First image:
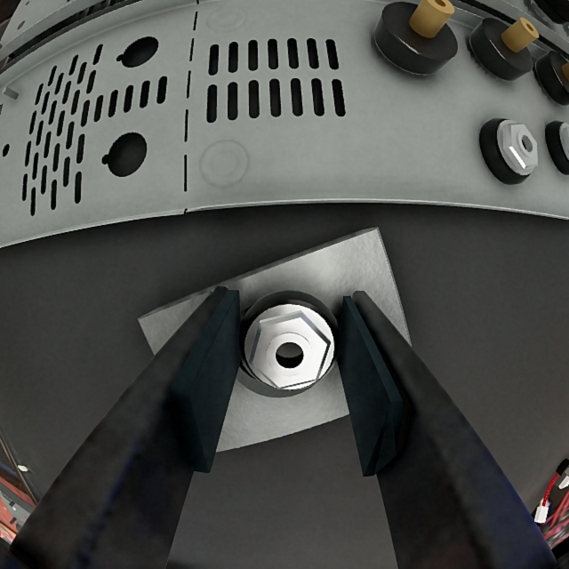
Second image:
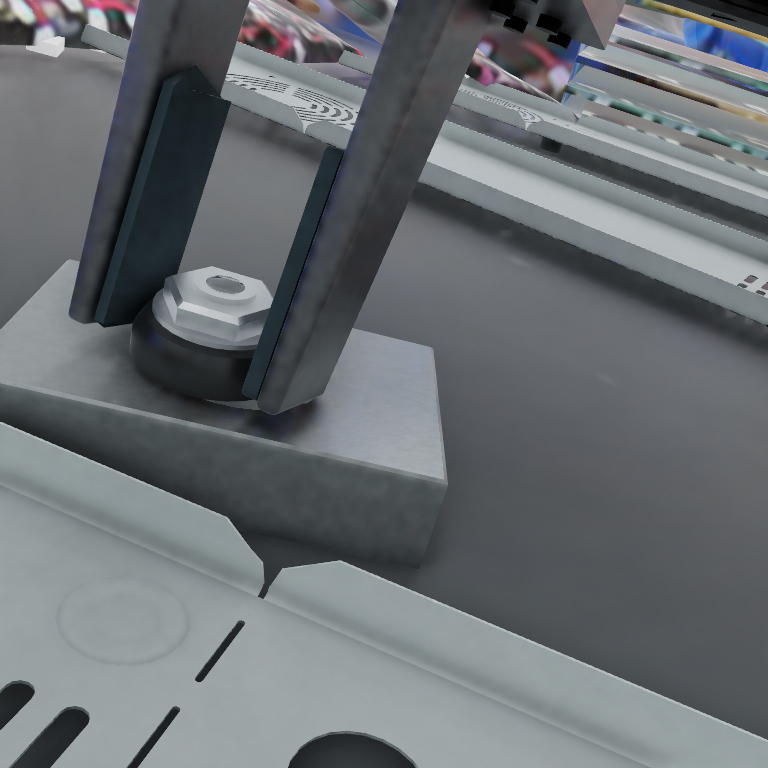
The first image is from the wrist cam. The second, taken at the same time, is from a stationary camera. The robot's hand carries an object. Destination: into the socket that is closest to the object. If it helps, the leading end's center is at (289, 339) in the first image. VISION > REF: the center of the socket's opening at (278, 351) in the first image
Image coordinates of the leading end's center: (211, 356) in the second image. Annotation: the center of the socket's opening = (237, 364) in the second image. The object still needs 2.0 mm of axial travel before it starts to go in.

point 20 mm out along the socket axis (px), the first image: (277, 381)
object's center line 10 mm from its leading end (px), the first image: (289, 349)
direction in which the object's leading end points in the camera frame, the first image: [0.00, -0.07, 1.00]
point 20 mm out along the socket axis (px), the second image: (258, 267)
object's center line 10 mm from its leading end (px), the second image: (220, 309)
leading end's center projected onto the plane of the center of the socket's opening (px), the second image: (210, 366)
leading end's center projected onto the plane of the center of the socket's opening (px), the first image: (288, 337)

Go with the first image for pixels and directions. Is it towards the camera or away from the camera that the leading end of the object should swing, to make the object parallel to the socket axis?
towards

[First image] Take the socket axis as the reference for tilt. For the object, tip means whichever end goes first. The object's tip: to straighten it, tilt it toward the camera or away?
Toward, by 4°.

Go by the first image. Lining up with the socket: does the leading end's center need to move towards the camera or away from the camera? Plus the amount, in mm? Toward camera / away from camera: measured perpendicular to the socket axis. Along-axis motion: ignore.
4.6 mm away

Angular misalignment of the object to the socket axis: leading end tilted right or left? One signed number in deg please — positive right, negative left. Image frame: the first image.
1

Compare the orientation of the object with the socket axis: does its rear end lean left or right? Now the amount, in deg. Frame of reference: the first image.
1° left

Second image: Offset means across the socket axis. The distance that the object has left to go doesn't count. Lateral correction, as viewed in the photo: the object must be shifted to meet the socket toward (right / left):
Right

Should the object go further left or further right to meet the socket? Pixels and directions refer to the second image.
right
